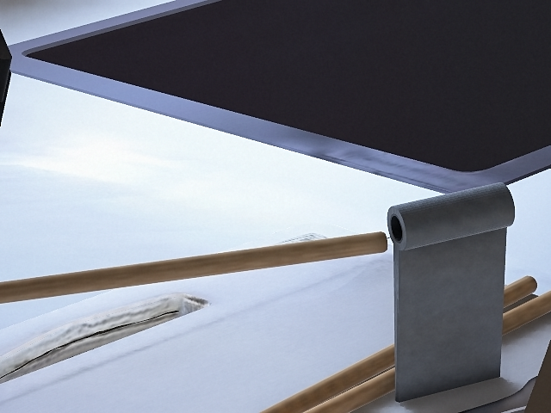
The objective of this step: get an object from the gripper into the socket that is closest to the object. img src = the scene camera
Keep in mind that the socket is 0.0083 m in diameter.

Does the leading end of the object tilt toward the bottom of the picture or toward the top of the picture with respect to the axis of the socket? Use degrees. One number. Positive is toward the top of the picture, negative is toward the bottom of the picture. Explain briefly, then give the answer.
Leading end at (385, 241)
50 mm back along its center line: (235, 261)
If it were straight, that would be at (242, 273)
The difference has a component of 13.4 px toward the top of the picture
At about 3.13 px/mm, that's 13.4 / 3.13 = 4.3 mm
Its tail end leans asin(4.3 / 50) = 5° that way, so its leading end points toward the bottom of the picture
Answer: -5

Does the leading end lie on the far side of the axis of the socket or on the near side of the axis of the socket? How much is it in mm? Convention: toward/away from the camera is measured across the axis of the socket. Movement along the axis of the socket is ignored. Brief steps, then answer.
Leading end at (385, 241), socket at (396, 228)
Gap along the axis ≈ 1.2 mm
Pushed straight in, it lands at (388, 240)
Its miss has a component of 10.1 px to the far side
Scale that way ≈ 1.15 px/mm
Offset = 10.1 / 1.15 = 8.8 mm
Answer: 8.8 mm to the far side

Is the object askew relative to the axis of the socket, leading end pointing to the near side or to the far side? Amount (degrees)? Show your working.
If it were straight, the object would be seen about 68° from end-on
It's seen about 77° from end-on
Its tail end leans 77 - 68 = 9° to the far side, so its leading end points to the near side
Answer: 9 degrees to the near side

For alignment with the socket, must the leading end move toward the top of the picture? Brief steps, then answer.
Leading end at (385, 241), socket at (396, 228)
Gap along the axis ≈ 1.2 mm
Pushed straight in, it lands at (388, 240)
Its miss has a component of 10.4 px toward the bottom of the picture
Scale that way ≈ 3.08 px/mm
Offset = 10.4 / 3.08 = 3.4 mm
Answer: yes

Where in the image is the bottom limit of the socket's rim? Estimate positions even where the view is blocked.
(399, 241)

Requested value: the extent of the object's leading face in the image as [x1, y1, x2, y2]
[382, 231, 388, 252]

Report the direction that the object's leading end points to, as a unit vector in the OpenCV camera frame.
[0.98, -0.13, 0.18]

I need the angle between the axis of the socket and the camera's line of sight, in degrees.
68
